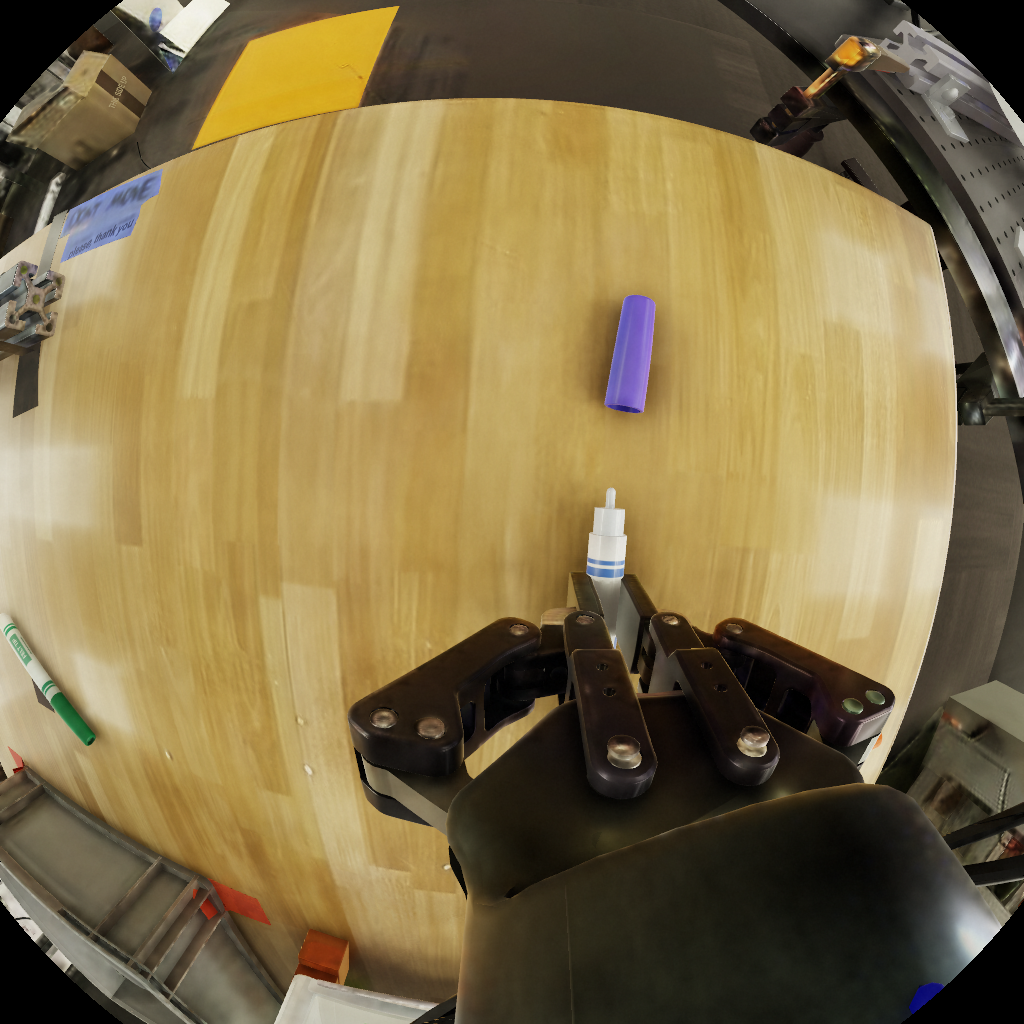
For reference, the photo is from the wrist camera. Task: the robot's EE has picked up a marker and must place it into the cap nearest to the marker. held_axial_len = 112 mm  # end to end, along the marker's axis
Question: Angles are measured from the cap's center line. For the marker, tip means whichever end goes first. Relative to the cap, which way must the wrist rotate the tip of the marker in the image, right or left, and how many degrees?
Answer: Right, 8 degrees

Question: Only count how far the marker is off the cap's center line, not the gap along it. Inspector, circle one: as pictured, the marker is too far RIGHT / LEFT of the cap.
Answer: Right

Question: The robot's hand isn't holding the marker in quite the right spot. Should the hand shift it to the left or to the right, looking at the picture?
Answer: It should shift it to the left.
